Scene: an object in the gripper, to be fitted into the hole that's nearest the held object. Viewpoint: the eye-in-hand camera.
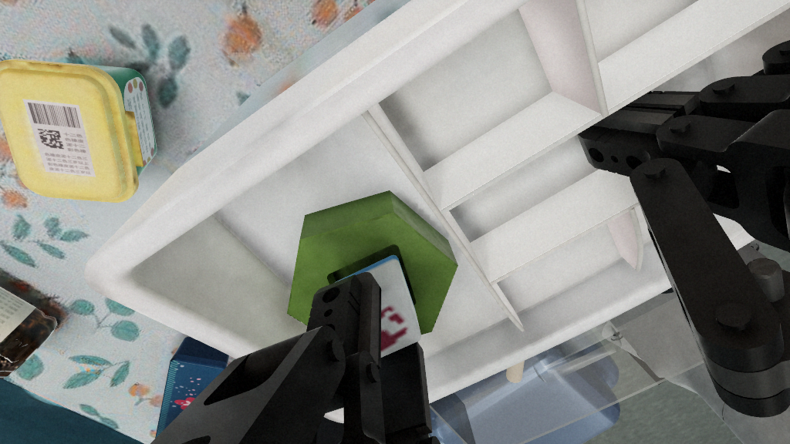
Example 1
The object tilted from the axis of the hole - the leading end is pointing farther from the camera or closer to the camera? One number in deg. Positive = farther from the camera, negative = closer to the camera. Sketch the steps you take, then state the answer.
If it were straight, the object would be seen about 40° from end-on
It's seen about 39° from end-on
Its rear end leans 40 - 39 = 1° closer to the camera, so its leading end points farther from the camera
Final answer: 1
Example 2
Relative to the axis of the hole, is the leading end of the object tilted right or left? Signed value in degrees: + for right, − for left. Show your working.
Leading end at (372, 296)
10 mm back along its center line: (374, 313)
If it were straight, that would be at (373, 313)
The difference has a component of 0.4 px right
At about 2.57 px/mm, that's 0.4 / 2.57 = 0.2 mm
Its rear end leans asin(0.2 / 10) = 1° that way, so its leading end points left
Final answer: -1
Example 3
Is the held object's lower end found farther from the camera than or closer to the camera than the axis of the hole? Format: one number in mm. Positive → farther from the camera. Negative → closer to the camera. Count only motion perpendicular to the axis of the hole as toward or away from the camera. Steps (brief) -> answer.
Leading end at (372, 296), hole at (371, 290)
Gap along the axis ≈ 1.4 mm
Pushed straight in, it lands at (372, 294)
Its miss has a component of 3.9 px farther from the camera
Scale that way ≈ 1.91 px/mm
Offset = 3.9 / 1.91 = 2.0 mm
Final answer: 2.0
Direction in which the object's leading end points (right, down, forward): [-0.11, -0.48, 0.87]
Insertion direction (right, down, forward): [-0.10, -0.49, 0.87]
